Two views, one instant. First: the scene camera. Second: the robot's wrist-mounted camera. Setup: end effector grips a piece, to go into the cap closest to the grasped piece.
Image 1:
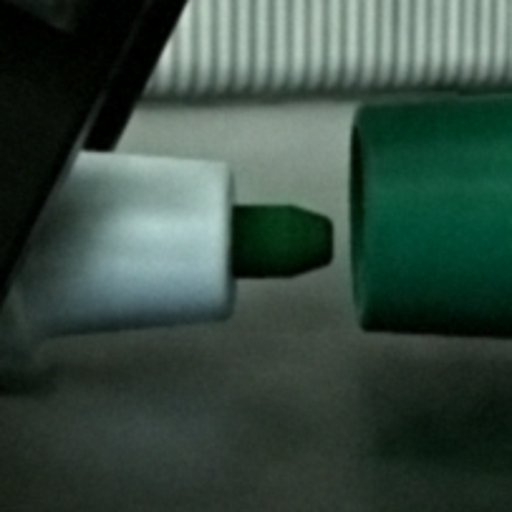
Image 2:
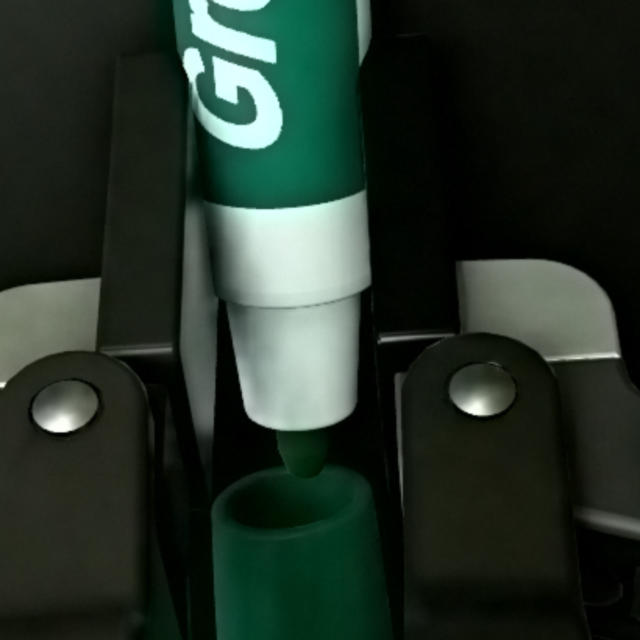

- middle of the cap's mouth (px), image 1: (358, 217)
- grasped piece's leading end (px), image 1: (333, 241)
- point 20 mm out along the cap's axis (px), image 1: (65, 224)
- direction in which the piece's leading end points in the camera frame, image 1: [1.00, -0.01, 0.06]
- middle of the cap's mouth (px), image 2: (290, 497)
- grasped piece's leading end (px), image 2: (305, 472)
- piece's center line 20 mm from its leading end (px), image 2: (292, 286)
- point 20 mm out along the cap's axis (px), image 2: (262, 311)
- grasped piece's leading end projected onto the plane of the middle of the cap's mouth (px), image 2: (308, 487)
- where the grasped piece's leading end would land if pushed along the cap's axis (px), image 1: (357, 240)

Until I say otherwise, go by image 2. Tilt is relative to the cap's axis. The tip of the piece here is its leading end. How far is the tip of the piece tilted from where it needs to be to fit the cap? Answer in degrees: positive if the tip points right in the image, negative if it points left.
-4°

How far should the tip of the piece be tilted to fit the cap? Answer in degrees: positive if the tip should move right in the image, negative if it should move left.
+4°

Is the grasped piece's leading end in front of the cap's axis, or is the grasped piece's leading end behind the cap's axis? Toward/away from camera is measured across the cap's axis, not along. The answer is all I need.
behind

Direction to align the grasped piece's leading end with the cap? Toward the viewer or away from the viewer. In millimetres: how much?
1.6 mm toward

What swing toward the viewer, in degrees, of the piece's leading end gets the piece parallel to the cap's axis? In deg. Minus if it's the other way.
1

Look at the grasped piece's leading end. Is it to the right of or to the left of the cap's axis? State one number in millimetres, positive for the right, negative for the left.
1.8

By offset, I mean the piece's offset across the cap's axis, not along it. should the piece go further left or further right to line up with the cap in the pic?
further left
